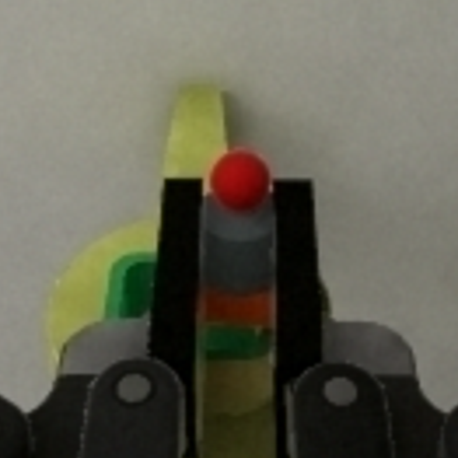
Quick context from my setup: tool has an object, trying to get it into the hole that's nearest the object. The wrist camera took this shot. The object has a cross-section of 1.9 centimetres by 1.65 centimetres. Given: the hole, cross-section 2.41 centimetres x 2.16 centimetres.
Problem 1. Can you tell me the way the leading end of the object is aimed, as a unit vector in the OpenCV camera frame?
[0.01, 0.86, 0.52]
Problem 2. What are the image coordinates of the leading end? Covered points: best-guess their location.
(241, 296)
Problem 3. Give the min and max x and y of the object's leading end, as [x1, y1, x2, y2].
[182, 260, 296, 335]
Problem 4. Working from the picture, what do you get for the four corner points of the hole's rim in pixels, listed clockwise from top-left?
(125, 261), (257, 261), (260, 350), (114, 349)
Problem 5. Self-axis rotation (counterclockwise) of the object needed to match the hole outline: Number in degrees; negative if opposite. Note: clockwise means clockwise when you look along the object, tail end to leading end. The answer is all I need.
+7
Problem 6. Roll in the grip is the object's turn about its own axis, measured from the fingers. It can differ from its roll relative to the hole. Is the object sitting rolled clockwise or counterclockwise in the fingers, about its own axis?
Clockwise
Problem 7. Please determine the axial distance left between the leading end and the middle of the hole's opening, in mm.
2 mm
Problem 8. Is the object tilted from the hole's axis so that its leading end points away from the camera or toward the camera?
Away
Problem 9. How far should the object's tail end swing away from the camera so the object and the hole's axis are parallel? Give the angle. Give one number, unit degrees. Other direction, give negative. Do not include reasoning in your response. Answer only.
+4
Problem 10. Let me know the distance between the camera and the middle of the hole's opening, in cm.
18.4 cm
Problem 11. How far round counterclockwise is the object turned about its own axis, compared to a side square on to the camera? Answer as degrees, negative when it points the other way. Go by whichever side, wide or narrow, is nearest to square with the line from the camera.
-6
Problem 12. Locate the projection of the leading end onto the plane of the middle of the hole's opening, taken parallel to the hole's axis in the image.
(241, 305)
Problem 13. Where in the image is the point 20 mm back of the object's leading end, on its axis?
(240, 208)
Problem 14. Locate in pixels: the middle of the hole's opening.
(189, 303)
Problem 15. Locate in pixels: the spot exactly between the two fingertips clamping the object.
(238, 229)
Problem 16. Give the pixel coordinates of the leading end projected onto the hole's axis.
(189, 293)
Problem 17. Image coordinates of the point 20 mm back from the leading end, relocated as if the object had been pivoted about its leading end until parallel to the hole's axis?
(242, 203)
